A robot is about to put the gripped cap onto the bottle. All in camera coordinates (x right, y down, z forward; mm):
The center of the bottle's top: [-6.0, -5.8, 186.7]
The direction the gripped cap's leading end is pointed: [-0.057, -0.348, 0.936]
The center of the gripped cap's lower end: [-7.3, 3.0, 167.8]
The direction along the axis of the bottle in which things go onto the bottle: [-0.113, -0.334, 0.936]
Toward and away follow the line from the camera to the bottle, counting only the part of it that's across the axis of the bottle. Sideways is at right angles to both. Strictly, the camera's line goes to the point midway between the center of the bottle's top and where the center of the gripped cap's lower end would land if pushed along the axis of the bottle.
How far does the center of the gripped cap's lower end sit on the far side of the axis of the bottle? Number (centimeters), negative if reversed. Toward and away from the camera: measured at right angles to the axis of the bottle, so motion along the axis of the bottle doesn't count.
0.12
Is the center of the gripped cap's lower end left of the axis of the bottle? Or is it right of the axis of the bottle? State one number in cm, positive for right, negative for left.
-0.39
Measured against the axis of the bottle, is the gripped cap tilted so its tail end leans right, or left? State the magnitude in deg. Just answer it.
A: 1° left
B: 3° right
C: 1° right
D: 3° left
D
